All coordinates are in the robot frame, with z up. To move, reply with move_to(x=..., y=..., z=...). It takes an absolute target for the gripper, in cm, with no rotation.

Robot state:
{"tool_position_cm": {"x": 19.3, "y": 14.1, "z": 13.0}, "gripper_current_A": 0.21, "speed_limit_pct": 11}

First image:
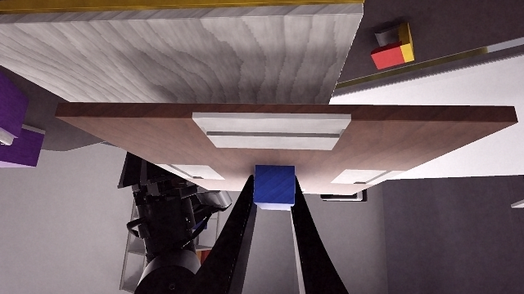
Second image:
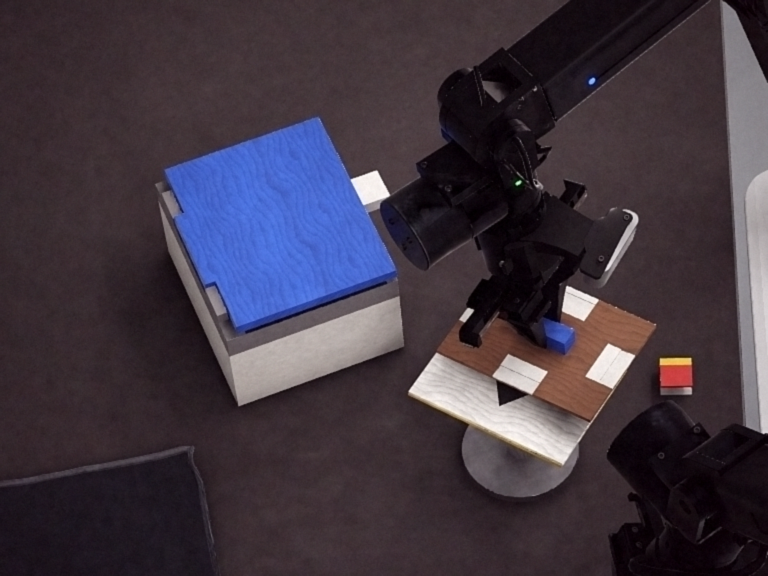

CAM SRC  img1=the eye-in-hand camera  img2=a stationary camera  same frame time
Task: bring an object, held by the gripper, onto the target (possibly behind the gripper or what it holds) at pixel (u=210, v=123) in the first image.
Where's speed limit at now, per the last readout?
11%
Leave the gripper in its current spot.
move_to(x=19.3, y=14.1, z=13.0)
